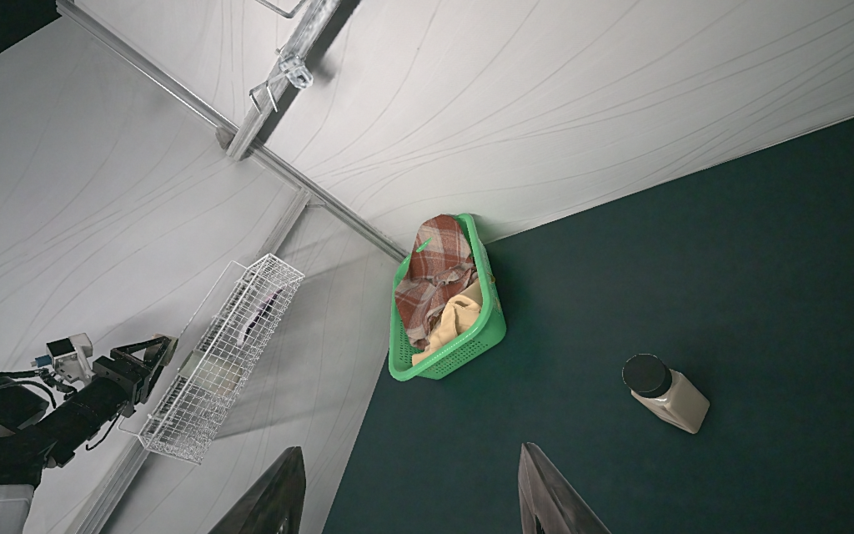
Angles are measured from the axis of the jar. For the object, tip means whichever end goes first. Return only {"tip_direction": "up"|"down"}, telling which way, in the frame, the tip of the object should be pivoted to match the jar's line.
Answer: {"tip_direction": "down"}
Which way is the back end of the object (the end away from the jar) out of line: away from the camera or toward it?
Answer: Away from the camera
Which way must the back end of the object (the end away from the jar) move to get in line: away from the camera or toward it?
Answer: Toward it
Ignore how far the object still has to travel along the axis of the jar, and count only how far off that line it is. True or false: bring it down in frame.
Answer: True
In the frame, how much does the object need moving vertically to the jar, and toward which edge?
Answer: 5 mm, toward the bottom edge
